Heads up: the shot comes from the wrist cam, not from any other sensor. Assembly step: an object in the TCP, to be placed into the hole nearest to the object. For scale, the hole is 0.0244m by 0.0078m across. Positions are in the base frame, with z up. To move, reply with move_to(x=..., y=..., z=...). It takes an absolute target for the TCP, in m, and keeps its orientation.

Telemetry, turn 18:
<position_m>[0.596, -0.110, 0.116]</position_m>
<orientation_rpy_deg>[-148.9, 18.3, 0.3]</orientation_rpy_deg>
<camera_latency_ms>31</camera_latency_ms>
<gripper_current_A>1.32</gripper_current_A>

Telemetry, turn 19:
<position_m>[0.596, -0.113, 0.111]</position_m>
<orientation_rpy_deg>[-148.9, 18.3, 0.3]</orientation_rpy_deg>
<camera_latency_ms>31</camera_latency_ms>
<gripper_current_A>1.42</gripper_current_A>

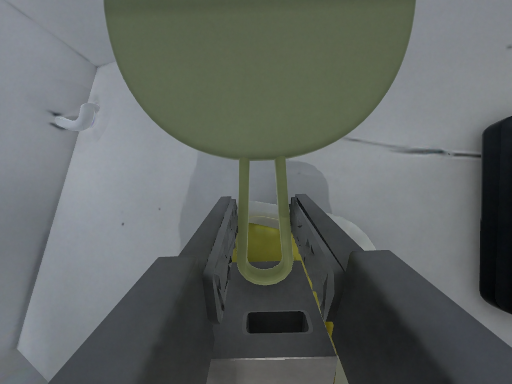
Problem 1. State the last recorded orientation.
[-148.9, 18.3, 0.3]
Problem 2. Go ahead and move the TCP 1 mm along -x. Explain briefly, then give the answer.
Now at [0.596, -0.113, 0.111]
Move by [-0.001, 0.000, 0.000]
x: 0.596 - 0.001 = 0.595
y: -0.113 + 0.000 = -0.113
z: 0.111 + 0.000 = 0.111
So: move_to(x=0.595, y=-0.113, z=0.111)
